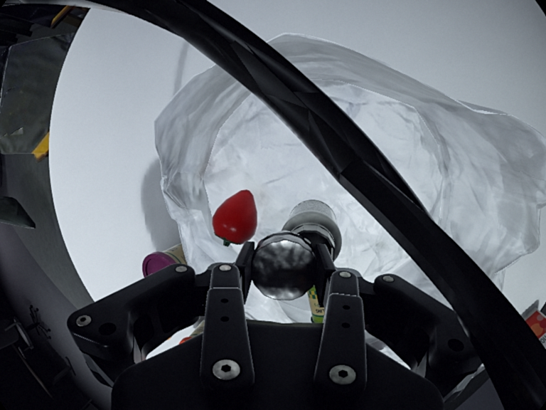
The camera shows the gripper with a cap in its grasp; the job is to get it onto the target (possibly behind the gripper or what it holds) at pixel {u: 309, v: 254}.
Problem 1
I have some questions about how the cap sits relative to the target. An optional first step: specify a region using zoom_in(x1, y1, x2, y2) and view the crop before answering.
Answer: zoom_in(210, 190, 350, 330)
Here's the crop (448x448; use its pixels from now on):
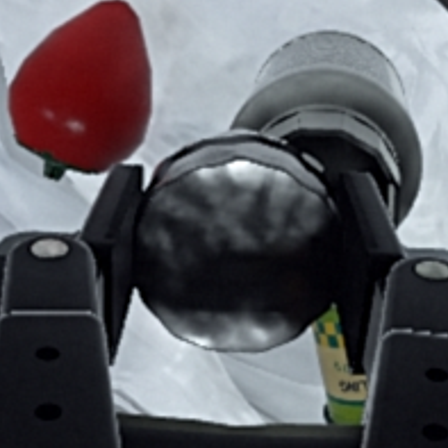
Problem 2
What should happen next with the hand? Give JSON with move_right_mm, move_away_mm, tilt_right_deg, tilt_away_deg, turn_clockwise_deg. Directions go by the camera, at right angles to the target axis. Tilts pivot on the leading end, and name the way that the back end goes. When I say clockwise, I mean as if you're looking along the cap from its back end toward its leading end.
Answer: {"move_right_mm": 14.3, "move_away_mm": -4.2, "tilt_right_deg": -7, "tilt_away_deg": 3, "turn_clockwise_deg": 0}
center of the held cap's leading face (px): (238, 229)
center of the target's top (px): (318, 206)
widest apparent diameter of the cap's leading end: 206 px
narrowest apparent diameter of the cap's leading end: 188 px
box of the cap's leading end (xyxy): [135, 129, 341, 318]
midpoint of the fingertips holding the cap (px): (238, 215)
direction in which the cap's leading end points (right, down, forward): [0.07, -0.16, 0.99]
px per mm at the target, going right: 4.9
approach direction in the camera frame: [0.19, -0.18, 0.97]
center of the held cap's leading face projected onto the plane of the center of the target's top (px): (245, 210)
